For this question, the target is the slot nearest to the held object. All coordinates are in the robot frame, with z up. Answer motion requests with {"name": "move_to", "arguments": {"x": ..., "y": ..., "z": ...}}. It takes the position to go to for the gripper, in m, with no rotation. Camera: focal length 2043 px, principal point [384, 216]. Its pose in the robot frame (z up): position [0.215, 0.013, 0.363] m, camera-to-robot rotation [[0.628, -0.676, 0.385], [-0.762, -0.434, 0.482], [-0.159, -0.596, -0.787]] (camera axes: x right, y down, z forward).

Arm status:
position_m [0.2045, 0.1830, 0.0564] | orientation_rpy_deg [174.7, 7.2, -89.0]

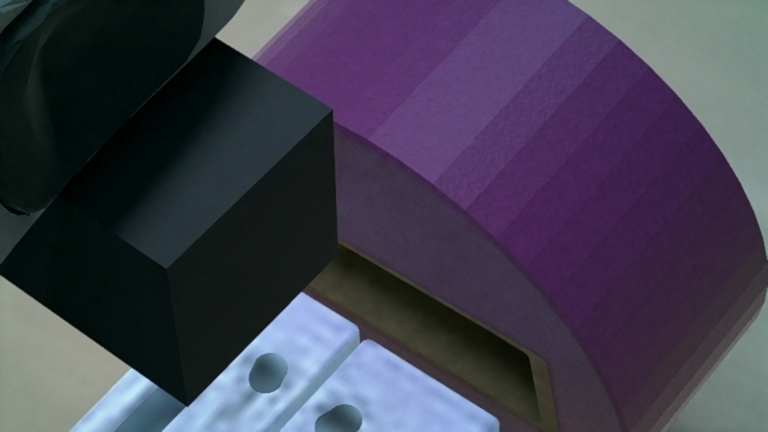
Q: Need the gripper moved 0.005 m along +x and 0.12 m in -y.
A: {"name": "move_to", "arguments": {"x": 0.2095, "y": 0.0630, "z": 0.0564}}
